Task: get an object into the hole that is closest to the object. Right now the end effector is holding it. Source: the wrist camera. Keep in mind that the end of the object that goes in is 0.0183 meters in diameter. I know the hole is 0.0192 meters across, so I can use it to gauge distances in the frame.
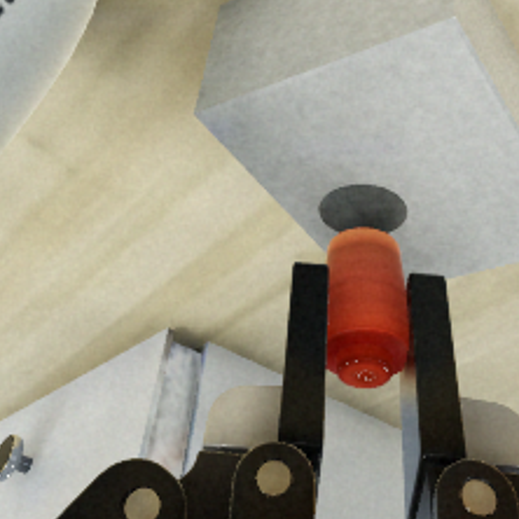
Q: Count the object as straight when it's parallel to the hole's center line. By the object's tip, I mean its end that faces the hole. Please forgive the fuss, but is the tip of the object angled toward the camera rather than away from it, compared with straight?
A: No
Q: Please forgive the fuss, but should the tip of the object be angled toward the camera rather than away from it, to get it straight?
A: Yes
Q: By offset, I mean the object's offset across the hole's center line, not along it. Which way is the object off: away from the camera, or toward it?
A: away
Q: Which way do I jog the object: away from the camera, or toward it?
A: toward
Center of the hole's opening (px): (362, 211)
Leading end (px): (363, 249)
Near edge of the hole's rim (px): (363, 184)
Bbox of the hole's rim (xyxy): [318, 184, 407, 237]
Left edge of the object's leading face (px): (326, 249)
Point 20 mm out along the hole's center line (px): (361, 297)
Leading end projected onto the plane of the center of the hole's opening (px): (363, 227)
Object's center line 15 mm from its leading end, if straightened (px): (362, 315)
